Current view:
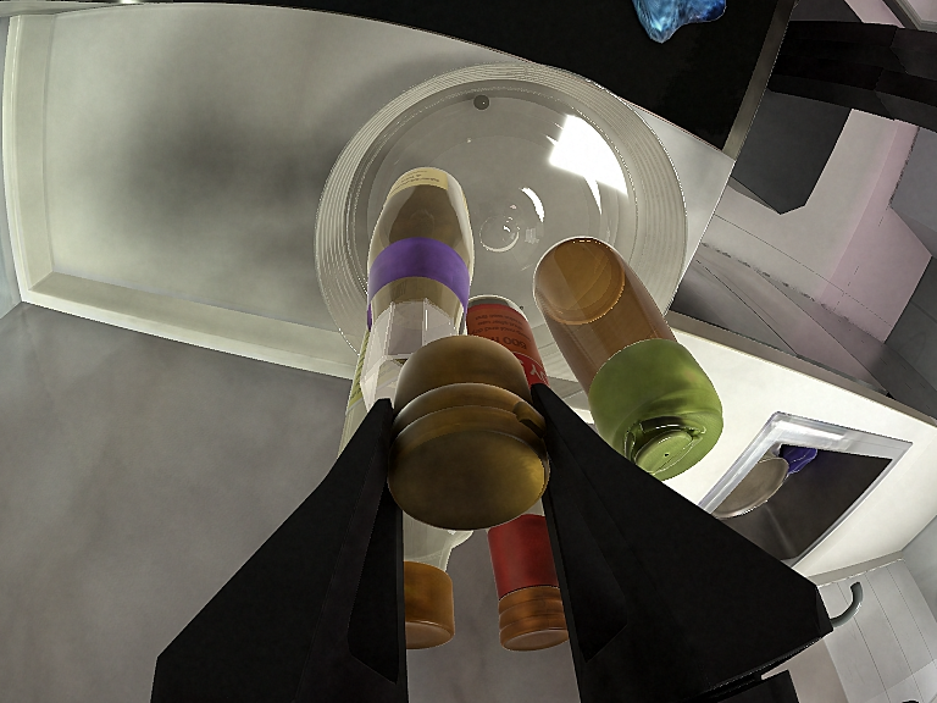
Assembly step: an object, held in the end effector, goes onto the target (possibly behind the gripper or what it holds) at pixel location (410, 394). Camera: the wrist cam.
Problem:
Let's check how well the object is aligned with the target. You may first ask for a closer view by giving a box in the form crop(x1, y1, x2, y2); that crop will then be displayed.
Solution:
crop(310, 250, 700, 640)
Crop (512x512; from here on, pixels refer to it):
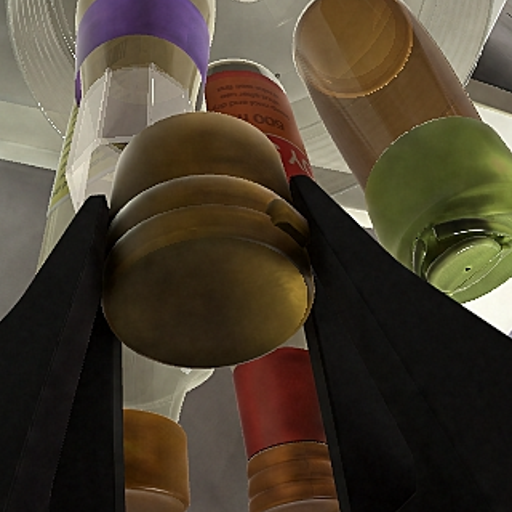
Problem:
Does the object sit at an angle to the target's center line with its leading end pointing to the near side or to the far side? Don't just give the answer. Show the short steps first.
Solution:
Leading end at (199, 183)
30 mm back along its center line: (208, 296)
If it were straight, that would be at (208, 302)
The difference has a component of 5.4 px to the near side
At about 3.96 px/mm, that's 5.4 / 3.96 = 1.4 mm
Its back end leans asin(1.4 / 30) = 3° that way, so its leading end points to the far side
Answer: far side
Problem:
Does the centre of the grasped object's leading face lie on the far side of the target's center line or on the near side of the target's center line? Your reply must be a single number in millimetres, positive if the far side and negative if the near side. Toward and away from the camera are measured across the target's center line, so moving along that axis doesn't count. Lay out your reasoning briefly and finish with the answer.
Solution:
Leading end at (199, 183), target at (132, 189)
Gap along the axis ≈ 3.6 mm
Pushed straight on, it lands at (198, 172)
Its miss has a component of 16.5 px to the near side
Scale that way ≈ 3.8 px/mm
Offset = 16.5 / 3.8 = 4.3 mm
Answer: -4.3
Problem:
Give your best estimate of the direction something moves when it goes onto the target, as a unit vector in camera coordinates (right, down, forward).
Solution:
[-0.06, -0.56, 0.82]
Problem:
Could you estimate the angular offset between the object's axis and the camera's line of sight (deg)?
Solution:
37
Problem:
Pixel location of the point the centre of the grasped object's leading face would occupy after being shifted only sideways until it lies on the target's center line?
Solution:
(131, 200)
